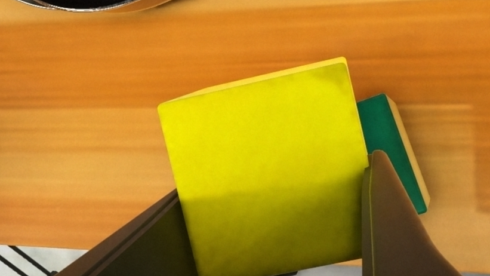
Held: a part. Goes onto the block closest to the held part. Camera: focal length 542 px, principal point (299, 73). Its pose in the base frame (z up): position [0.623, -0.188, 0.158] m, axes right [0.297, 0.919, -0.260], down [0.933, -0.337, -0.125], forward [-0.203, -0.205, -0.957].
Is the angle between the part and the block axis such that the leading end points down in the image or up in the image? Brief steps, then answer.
Leading end at (290, 142)
20 mm back along its center line: (278, 166)
If it were straight, that would be at (257, 142)
The difference has a component of 23.3 px down in the image
At about 6.05 px/mm, that's 23.3 / 6.05 = 3.9 mm
Its rear end leans asin(3.9 / 20) = 11° that way, so its leading end points up in the image
Answer: Up
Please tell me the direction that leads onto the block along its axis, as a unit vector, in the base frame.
[0.00, 0.00, -1.00]
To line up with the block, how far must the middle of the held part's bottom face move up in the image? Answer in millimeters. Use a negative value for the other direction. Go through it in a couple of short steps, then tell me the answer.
Leading end at (290, 142), block at (347, 170)
Gap along the axis ≈ 21.7 mm
Pushed straight on, it lands at (315, 143)
Its miss has a component of 26.8 px up in the image
Scale that way ≈ 4.23 px/mm
Offset = 26.8 / 4.23 = 6.3 mm
Answer: -6.3
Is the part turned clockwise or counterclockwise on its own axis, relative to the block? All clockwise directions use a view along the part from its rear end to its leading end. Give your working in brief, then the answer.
Across its leading end, its midline runs from (220, 157) to (361, 127)
Matched to the block, that would run from (223, 165) to (359, 119)
So it's rolled about 7° clockwise
Answer: Clockwise
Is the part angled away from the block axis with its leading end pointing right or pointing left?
Left
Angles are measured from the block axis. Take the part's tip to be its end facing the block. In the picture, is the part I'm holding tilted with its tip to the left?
Yes
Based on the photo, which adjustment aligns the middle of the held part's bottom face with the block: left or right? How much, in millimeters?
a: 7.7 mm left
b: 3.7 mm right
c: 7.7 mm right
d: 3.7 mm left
c
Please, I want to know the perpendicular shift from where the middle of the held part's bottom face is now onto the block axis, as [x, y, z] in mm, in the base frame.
[8.4, 5.4, 0.0]
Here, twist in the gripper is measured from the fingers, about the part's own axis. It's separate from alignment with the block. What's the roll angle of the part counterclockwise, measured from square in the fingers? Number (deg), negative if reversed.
1
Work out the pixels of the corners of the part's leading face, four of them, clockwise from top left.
(204, 88), (345, 55), (377, 198), (237, 226)
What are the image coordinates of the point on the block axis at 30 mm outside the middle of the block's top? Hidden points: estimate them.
(318, 177)
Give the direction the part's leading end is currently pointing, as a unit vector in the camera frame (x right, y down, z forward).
[0.08, -0.06, 0.99]
